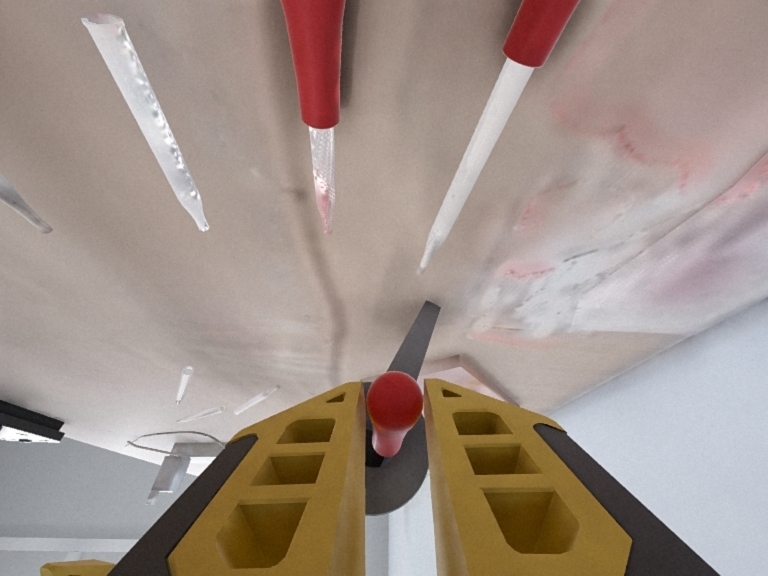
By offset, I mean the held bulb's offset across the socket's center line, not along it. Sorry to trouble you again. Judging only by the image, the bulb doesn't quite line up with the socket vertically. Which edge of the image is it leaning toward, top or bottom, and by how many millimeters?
Bottom, 1.2 mm
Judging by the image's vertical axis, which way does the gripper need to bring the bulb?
Up
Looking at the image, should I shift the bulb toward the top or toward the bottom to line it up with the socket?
Shift it toward the top of the image.
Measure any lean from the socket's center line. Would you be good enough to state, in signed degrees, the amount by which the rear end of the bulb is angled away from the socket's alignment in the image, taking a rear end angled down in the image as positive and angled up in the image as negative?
-7°
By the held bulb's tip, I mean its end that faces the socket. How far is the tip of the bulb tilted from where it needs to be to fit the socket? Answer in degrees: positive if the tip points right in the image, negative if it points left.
+7°
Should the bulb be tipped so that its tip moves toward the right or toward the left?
Its tip should move toward the left.
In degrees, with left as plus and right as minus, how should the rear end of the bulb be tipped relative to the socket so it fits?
-7°
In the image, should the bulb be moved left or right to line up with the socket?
Left
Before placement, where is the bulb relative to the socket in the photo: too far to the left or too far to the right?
It's too far to the right.
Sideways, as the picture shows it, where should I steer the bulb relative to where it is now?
Further left
